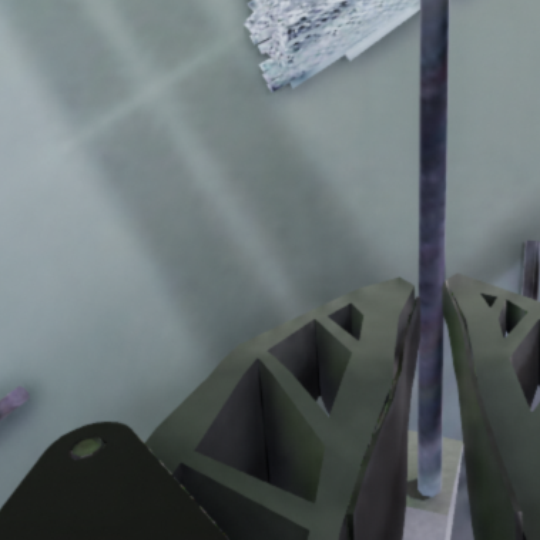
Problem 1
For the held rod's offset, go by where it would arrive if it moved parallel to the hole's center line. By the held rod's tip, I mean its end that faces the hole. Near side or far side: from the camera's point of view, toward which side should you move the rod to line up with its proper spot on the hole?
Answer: Far side
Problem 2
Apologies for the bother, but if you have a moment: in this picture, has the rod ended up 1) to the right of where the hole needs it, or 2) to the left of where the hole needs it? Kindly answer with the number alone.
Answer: 1
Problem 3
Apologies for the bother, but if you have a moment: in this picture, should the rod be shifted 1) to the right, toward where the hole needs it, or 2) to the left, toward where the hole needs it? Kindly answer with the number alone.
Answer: 2
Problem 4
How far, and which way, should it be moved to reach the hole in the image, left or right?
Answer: 2 mm left
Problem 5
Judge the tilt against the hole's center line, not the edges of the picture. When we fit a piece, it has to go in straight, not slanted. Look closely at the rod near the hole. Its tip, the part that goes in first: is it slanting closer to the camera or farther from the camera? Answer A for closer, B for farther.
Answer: B
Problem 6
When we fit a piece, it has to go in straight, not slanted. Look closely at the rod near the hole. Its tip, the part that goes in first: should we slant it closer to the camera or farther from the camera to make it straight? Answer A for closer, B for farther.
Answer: A
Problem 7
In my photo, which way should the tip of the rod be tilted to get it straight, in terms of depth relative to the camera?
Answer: Toward the camera
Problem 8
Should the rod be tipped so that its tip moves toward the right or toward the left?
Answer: Its tip should move toward the left.
